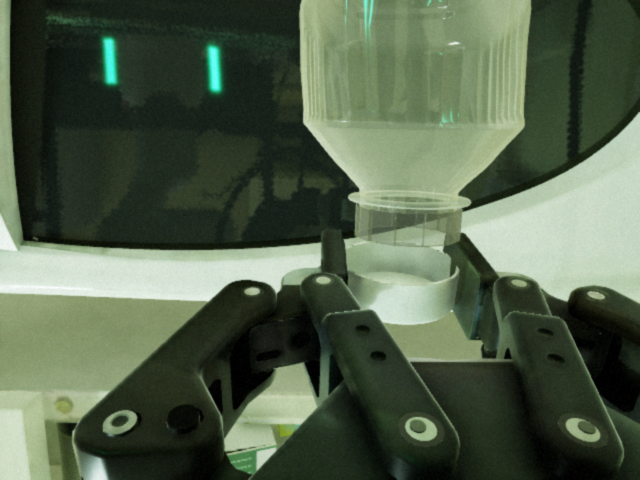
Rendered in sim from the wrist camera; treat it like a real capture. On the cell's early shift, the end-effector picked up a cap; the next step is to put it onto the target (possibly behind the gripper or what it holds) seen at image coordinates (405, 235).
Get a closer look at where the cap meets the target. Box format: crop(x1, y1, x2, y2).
crop(260, 140, 480, 360)
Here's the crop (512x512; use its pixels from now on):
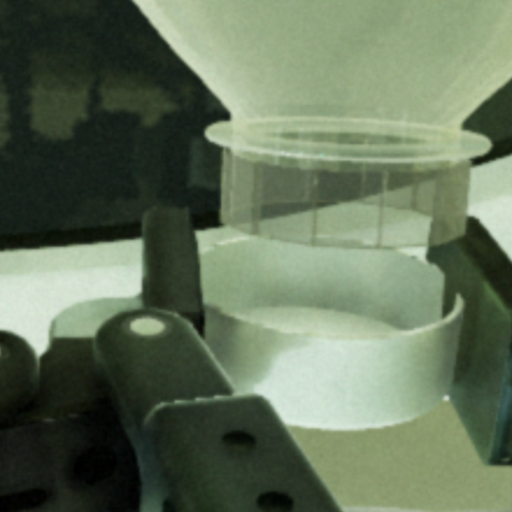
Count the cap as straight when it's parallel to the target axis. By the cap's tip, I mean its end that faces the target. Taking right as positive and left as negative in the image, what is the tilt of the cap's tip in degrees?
2°
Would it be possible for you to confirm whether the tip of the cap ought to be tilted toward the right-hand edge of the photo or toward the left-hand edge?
It ought to be tilted toward the left-hand edge.
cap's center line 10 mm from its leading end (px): (315, 342)
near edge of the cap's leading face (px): (316, 336)
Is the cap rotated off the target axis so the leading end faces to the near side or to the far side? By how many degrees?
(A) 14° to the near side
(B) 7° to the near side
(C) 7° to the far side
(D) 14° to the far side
B
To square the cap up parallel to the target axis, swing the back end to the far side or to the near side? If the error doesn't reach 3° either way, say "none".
near side
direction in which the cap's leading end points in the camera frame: [0.04, -0.94, -0.33]
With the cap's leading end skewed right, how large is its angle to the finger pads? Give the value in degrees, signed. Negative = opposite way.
1
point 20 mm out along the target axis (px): (331, 354)
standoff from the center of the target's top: 8.6 mm
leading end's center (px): (321, 279)
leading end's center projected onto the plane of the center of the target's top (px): (324, 221)
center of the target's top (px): (339, 221)
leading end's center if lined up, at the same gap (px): (336, 279)
